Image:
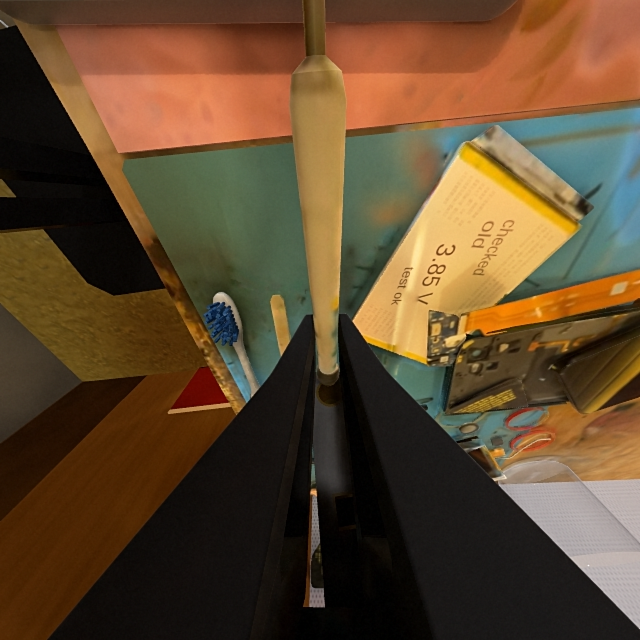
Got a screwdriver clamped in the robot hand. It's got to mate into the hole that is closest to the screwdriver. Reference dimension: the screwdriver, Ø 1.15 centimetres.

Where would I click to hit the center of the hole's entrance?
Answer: [330, 392]
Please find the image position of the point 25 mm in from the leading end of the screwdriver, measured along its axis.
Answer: [327, 353]
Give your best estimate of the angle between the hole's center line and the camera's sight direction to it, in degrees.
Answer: 24 degrees
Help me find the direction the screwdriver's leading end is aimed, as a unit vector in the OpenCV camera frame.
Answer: [0.05, 0.64, 0.76]
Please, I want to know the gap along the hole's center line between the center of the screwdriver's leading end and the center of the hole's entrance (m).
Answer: 0.0037 m
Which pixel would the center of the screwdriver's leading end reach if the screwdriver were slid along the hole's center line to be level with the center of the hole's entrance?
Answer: [328, 381]
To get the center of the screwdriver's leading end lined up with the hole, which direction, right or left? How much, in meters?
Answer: Right, 0.0006 m
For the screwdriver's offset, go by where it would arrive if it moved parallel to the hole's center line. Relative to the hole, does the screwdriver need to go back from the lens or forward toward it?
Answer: Forward toward the lens, 6.2 mm.
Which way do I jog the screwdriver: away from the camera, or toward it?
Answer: toward
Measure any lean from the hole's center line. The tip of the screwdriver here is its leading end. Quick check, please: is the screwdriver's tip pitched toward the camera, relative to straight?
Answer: No
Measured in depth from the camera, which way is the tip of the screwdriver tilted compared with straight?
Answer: Away from the camera
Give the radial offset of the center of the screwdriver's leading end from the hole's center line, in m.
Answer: 0.0062 m
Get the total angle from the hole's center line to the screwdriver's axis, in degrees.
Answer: 5 degrees
